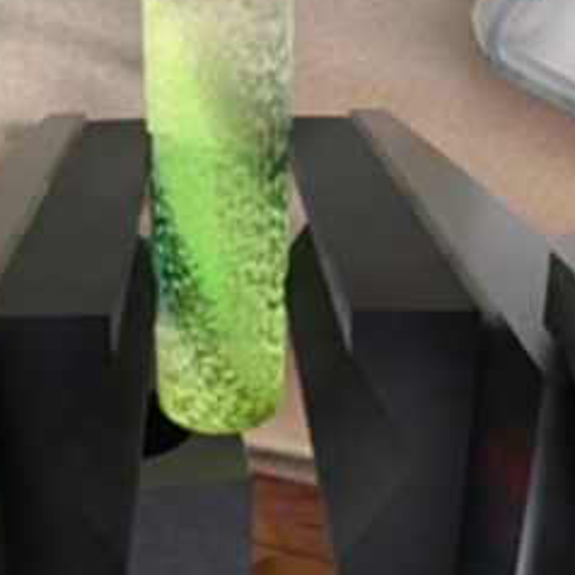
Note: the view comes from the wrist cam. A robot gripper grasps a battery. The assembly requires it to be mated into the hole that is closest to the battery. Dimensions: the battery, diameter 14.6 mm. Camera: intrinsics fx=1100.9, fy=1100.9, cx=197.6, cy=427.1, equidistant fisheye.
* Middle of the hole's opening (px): (133, 412)
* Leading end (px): (221, 400)
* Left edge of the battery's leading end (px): (158, 402)
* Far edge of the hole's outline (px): (133, 368)
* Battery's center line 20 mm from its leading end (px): (220, 248)
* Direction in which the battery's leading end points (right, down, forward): [0.02, 0.81, 0.58]
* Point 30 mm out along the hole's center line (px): (117, 211)
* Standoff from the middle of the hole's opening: 6.7 mm
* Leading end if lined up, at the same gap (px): (130, 372)
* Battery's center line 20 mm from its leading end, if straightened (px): (220, 261)
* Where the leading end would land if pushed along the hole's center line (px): (221, 440)

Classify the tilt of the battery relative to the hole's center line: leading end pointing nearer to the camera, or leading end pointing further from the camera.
Nearer

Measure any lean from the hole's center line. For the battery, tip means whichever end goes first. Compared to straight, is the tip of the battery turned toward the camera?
Yes

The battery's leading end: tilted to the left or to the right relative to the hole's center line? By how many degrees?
0 degrees

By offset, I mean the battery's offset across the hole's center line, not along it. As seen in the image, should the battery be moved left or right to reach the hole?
Left

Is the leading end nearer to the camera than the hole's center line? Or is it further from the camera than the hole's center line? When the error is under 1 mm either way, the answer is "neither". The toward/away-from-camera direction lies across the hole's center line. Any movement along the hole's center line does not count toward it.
Nearer

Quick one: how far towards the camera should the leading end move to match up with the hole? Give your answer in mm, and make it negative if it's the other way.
-5.8
